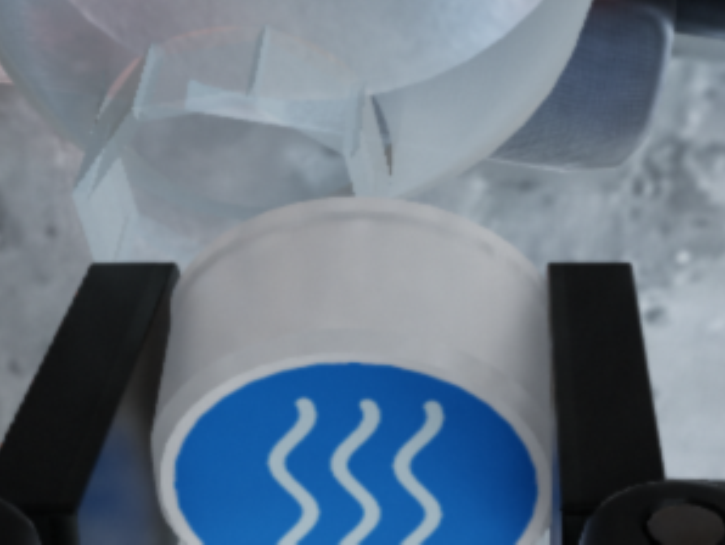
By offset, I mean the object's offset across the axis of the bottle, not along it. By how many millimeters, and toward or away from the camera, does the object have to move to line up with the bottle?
2 mm toward the camera.
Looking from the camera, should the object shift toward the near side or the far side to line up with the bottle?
Near side
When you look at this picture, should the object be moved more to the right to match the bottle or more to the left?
left
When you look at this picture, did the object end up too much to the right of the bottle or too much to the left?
right
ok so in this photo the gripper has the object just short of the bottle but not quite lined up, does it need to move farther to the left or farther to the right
farther to the left
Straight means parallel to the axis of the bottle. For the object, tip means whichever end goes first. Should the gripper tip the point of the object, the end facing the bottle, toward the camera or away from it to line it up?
Away from it
